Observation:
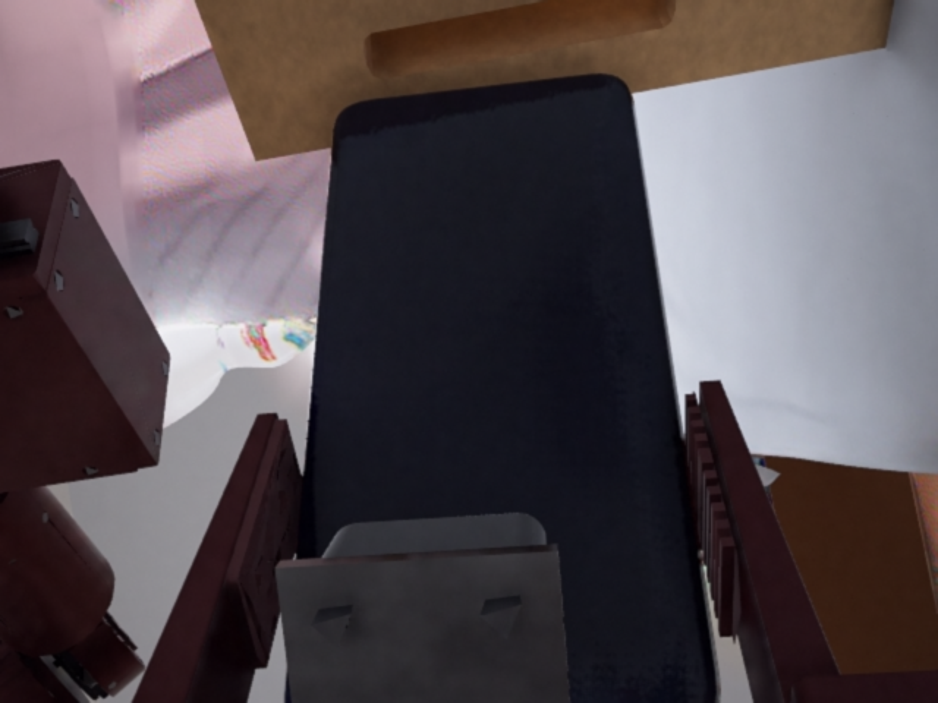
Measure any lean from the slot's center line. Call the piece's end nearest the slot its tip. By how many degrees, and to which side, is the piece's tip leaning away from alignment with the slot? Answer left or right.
6 degrees, right
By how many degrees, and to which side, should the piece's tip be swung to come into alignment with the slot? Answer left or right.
6 degrees, left
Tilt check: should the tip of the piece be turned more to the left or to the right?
left
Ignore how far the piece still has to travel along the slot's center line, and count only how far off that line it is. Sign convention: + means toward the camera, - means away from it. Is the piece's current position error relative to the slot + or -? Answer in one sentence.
The error is -.
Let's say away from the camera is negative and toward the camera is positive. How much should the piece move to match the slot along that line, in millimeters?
+5.1 mm
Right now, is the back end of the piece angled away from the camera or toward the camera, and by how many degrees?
Away from the camera, 6 degrees
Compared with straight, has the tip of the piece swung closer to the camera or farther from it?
closer
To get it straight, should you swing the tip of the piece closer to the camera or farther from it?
farther
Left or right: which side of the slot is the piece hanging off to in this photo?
left
